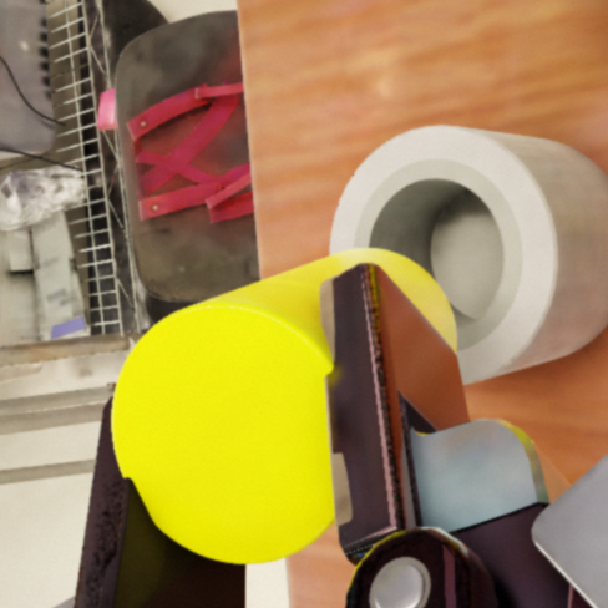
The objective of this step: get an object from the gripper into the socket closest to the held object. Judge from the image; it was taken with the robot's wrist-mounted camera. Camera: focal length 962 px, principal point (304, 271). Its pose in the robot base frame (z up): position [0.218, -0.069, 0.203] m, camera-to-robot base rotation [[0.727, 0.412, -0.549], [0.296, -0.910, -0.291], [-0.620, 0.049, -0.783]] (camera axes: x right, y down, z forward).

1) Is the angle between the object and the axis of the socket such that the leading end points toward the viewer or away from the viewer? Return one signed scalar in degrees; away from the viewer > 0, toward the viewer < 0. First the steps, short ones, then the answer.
Leading end at (369, 336)
50 mm back along its center line: (254, 415)
If it were straight, that would be at (142, 376)
The difference has a component of 90.4 px toward the viewer
At about 5.85 px/mm, that's 90.4 / 5.85 = 15.5 mm
Its tail end leans asin(15.5 / 50) = 18° that way, so its leading end points away from the viewer
Final answer: 18
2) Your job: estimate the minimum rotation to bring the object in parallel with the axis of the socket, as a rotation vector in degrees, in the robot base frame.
[4, -19, 0]
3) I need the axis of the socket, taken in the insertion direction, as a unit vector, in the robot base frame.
[0.00, 0.00, -1.00]
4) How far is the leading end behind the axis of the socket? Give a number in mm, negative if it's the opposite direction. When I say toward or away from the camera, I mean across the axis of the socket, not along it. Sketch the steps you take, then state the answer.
Leading end at (369, 336), socket at (432, 256)
Gap along the axis ≈ 32.5 mm
Pushed straight in, it lands at (465, 318)
Its miss has a component of 24.2 px toward the viewer
Scale that way ≈ 4.51 px/mm
Offset = 24.2 / 4.51 = 5.4 mm
Final answer: -5.4
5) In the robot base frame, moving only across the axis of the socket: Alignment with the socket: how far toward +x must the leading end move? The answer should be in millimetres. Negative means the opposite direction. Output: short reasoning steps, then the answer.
Move toward the bottom of the picture ≈ -12.7 mm, along [0.52, -0.86, 0.00]
Move away from the viewer ≈ 5.4 mm, along [-0.86, -0.52, 0.00]
x: -12.7 × 0.52 + 5.4 × -0.86 = -11.2 mm
Final answer: -11.2
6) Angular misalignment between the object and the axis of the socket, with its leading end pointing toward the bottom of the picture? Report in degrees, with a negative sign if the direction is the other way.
-7
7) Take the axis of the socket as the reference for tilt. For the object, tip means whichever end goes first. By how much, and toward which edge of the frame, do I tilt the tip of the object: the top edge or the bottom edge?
7° toward the bottom edge
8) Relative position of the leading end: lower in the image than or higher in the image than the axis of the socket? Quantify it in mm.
12.7 mm lower
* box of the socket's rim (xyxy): [368, 179, 503, 334]
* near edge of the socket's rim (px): (503, 246)
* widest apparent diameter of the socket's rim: 156 px
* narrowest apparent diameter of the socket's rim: 135 px
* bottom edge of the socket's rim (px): (442, 334)
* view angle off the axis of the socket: 31°
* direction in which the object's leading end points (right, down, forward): [0.33, -0.12, 0.94]
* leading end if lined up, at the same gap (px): (334, 263)
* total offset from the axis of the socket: 13.8 mm
